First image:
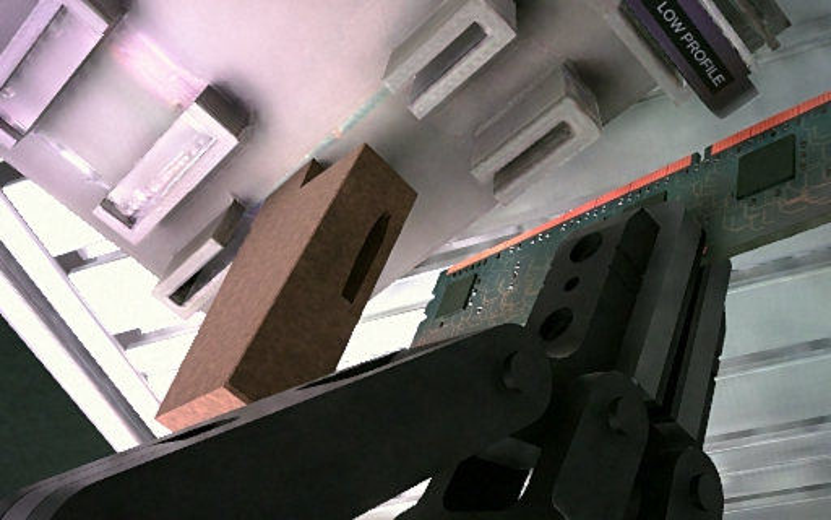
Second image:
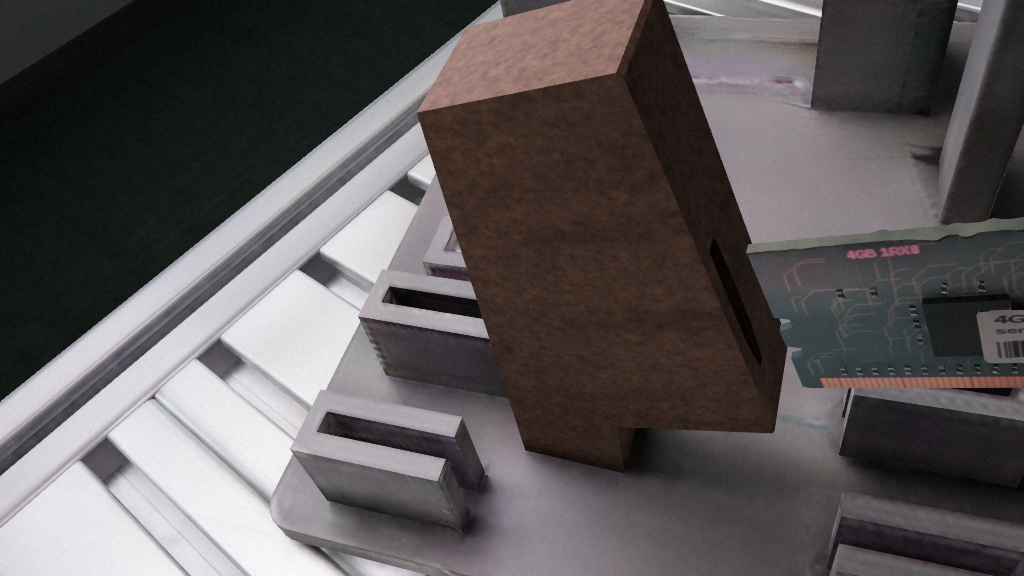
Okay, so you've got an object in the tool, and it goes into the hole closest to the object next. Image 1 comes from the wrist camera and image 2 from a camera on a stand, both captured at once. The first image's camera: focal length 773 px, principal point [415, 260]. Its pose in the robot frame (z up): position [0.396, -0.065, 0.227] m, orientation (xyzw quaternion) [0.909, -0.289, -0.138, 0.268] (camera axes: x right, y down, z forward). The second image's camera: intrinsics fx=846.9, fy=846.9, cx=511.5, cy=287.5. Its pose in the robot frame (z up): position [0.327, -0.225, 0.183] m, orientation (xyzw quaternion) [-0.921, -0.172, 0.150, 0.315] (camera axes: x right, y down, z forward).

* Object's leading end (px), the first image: [423, 319]
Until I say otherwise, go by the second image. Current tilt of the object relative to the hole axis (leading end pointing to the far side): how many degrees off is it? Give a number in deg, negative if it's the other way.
1
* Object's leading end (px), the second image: [777, 321]
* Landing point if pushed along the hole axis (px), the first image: [391, 332]
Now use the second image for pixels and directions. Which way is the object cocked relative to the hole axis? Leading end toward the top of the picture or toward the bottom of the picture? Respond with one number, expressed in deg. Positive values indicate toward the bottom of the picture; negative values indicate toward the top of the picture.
1
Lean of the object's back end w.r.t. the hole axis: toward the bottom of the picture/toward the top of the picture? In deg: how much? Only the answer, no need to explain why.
Up, 1 deg
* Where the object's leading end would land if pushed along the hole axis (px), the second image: [696, 324]
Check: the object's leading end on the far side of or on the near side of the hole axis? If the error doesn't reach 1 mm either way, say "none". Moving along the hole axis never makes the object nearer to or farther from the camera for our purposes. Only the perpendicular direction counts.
Near side
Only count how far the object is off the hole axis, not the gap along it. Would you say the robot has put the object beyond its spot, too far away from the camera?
No
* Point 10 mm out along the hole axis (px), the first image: [393, 238]
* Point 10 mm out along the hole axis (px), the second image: [799, 304]
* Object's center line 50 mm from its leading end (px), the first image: [593, 248]
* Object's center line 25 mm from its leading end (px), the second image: [980, 312]
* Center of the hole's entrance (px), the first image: [368, 253]
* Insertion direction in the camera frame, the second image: [-0.85, 0.05, 0.53]
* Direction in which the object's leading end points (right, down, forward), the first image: [-0.65, 0.33, 0.68]
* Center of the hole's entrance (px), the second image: [738, 306]
